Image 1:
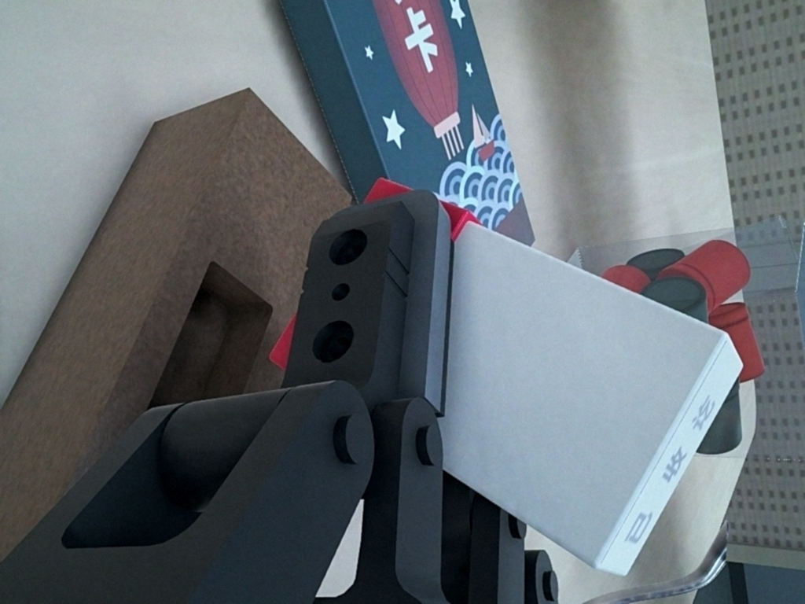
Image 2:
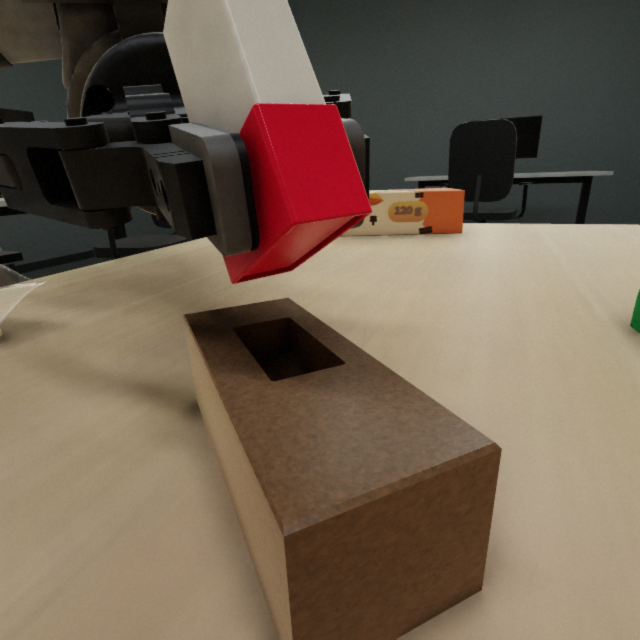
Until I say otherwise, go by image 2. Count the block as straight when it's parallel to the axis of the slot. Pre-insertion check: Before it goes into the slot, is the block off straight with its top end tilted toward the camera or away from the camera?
Its top end is tilted 23.4° away from the camera.

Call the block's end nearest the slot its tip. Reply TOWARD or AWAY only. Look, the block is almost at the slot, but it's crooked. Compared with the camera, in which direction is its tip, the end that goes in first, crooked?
TOWARD

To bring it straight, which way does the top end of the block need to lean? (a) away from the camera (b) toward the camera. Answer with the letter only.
b

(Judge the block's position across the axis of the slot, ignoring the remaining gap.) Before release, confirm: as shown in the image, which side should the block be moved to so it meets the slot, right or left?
Left

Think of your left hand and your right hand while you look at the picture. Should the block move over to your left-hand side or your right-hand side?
It should move over to the left-hand side.

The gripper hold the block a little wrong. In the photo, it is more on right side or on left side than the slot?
Right side

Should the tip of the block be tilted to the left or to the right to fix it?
The tip should be tilted to the left.

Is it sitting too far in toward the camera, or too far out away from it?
Too far in toward the camera

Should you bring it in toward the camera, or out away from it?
Out away from it
